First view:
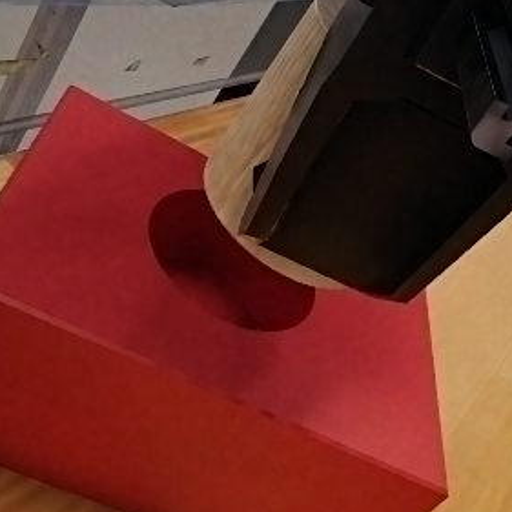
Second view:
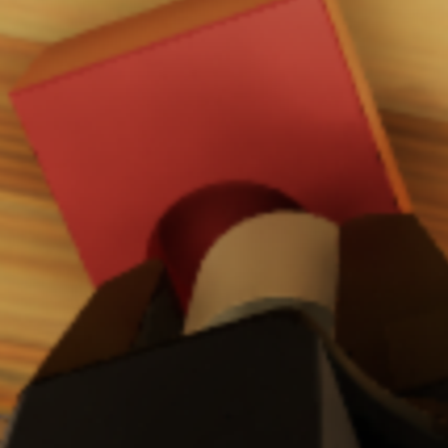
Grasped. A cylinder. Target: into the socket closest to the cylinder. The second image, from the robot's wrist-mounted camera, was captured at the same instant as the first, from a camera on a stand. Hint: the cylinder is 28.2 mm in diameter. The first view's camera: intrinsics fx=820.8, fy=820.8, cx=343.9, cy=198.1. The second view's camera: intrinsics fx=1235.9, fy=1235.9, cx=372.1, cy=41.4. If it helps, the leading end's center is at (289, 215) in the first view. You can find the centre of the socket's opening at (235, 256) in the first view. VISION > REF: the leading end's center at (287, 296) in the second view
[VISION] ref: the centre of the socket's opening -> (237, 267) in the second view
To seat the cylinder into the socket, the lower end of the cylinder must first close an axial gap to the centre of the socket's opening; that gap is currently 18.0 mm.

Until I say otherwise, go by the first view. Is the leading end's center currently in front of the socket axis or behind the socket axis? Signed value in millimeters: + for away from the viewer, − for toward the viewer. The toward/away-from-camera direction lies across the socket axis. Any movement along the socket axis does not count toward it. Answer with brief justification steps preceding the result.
The first view: leading end at (289, 215), socket at (235, 256)
The second view: leading end at (287, 296), socket at (237, 267)
Let g be the gap along the axis, d the offset away from the first view's camera, and s the offset to the right in the first view
s ≈ 2.9 mm
In the first view it looks 9.2 mm out along the axis: 0.81 g + 0.59 d - 0.01 s = 9.2
In the second view it looks 8.2 mm across the axis (right is positive): -0.98 d - 0.21 s = 8.2
Solving: g = 17.9 mm, d = -9.0 mm
Answer: -9.0

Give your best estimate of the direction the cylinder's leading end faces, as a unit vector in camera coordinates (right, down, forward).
[-0.55, 0.69, 0.46]

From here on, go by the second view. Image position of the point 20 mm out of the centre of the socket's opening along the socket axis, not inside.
(228, 323)

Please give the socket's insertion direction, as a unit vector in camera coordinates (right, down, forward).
[-0.04, -0.25, 0.97]

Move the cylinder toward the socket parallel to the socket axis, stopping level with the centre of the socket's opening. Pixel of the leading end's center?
(290, 247)

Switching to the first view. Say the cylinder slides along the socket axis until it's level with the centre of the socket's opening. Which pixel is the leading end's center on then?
(229, 294)
